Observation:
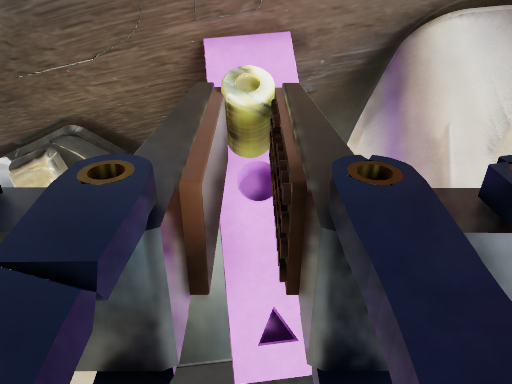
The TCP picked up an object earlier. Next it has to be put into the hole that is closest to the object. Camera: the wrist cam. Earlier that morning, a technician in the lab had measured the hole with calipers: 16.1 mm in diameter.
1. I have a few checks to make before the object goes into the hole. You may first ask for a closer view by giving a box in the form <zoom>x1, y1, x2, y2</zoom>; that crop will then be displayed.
<zoom>170, 80, 350, 260</zoom>
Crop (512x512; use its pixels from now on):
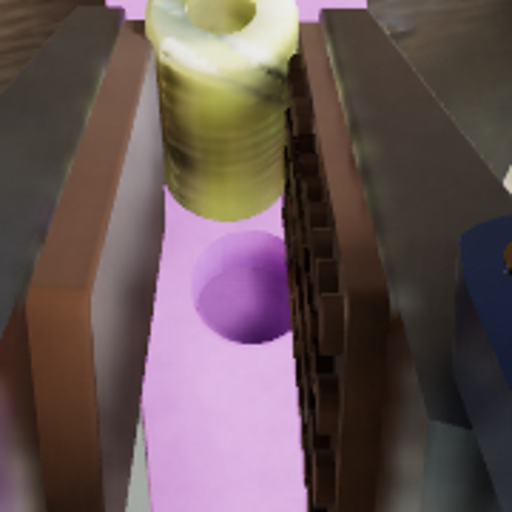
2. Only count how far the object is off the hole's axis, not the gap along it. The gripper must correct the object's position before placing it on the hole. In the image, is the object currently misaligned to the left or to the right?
To the left
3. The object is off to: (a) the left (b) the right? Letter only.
a
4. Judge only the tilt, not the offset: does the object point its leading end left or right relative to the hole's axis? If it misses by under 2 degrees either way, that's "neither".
neither
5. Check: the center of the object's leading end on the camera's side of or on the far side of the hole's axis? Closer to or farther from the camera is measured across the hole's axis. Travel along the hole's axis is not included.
Camera's side
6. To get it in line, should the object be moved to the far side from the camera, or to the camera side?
To the far side from the camera, 1.9 mm.
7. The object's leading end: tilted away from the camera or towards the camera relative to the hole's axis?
Towards
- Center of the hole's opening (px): (250, 286)
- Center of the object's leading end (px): (226, 173)
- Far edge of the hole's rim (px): (252, 229)
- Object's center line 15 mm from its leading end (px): (224, 71)
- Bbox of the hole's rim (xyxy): [190, 231, 310, 344]
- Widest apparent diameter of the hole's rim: 121 px
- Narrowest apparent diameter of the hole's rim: 113 px
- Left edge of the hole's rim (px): (189, 284)
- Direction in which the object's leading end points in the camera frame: [0.00, 0.49, 0.87]
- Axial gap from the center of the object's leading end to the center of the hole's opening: 38.3 mm
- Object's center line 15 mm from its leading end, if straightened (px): (226, 98)
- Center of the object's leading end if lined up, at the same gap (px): (258, 157)
